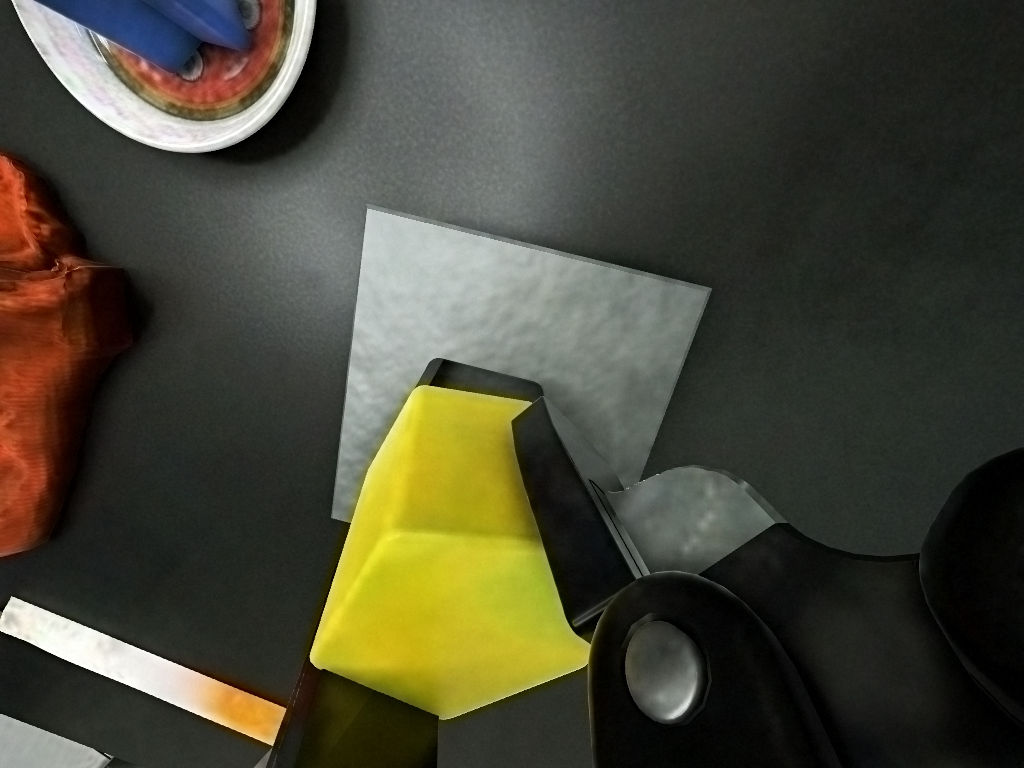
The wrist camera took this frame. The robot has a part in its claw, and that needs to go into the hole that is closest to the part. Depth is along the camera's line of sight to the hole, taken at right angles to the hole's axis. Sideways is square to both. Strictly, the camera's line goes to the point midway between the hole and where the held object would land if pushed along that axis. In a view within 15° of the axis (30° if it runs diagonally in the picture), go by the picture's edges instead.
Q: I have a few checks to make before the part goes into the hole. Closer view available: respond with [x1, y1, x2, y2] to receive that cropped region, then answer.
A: [180, 280, 610, 710]
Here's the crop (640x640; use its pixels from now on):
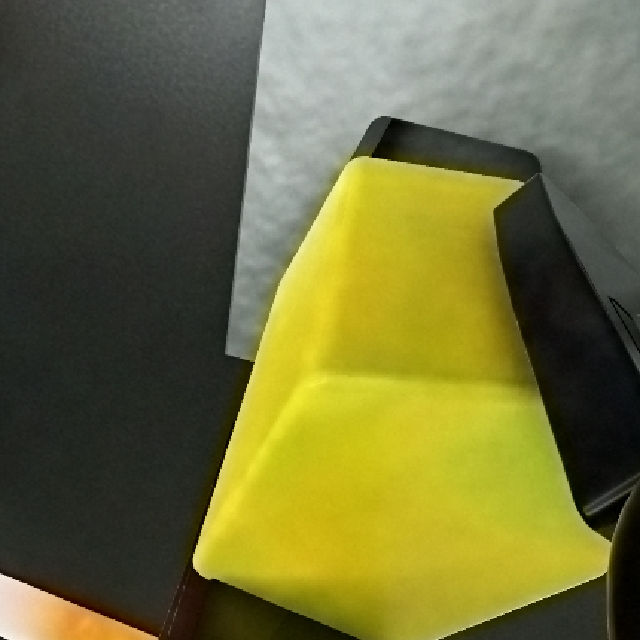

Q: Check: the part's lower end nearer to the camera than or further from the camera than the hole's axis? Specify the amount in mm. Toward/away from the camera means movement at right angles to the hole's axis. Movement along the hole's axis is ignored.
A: 0 mm

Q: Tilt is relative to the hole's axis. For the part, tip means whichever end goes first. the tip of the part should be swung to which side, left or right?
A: right

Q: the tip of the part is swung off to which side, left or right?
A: left

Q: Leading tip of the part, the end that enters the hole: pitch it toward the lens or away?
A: Away

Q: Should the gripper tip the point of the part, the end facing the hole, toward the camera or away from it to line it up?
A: Away from it

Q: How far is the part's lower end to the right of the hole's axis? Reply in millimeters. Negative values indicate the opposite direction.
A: 0
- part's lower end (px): [421, 269]
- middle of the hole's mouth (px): [434, 237]
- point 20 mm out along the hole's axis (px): [408, 297]
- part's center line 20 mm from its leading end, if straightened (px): [386, 347]
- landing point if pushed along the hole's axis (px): [436, 235]
